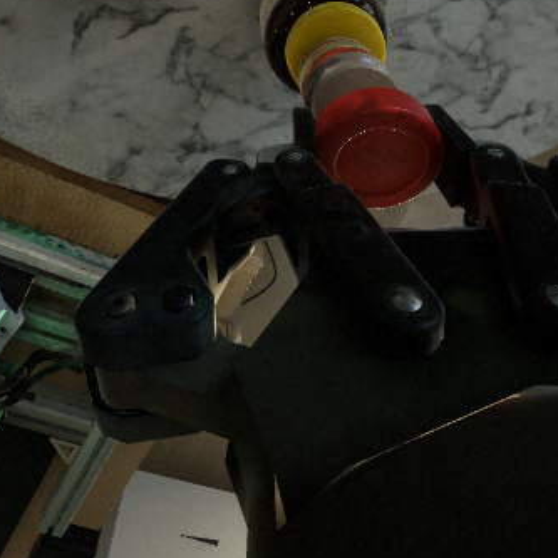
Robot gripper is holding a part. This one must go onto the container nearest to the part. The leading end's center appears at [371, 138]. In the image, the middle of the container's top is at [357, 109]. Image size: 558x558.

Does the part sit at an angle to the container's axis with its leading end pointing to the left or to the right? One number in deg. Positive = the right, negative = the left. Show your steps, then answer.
Leading end at [371, 138]
10 mm back along its center line: [376, 157]
If it were straight, that would be at [378, 151]
The difference has a component of 2.0 px to the left
At about 2.92 px/mm, that's 2.0 / 2.92 = 0.7 mm
Its rear end leans asin(0.7 / 10) = 4° that way, so its leading end points to the right
Answer: 4
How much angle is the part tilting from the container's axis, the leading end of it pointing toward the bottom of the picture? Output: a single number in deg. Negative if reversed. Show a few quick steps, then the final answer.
Leading end at [371, 138]
10 mm back along its center line: [376, 157]
If it were straight, that would be at [378, 151]
The difference has a component of 5.9 px toward the bottom of the picture
At about 2.67 px/mm, that's 5.9 / 2.67 = 2.2 mm
Its rear end leans asin(2.2 / 10) = 13° that way, so its leading end points toward the top of the picture
Answer: -13
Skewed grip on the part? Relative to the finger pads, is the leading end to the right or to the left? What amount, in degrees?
1° right
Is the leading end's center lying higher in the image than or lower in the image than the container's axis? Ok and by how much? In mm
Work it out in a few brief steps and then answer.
Leading end at [371, 138], container at [357, 109]
Gap along the axis ≈ 40.0 mm
Pushed straight on, it lands at [347, 100]
Its miss has a component of 9.4 px toward the top of the picture
Scale that way ≈ 2.09 px/mm
Offset = 9.4 / 2.09 = 4.5 mm
Answer: 4.5 mm higher
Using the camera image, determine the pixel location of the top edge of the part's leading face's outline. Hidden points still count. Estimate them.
[378, 86]
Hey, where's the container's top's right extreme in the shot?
[401, 108]
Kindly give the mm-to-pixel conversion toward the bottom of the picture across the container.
2.1
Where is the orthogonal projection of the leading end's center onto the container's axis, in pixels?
[384, 149]
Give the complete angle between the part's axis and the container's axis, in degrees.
13
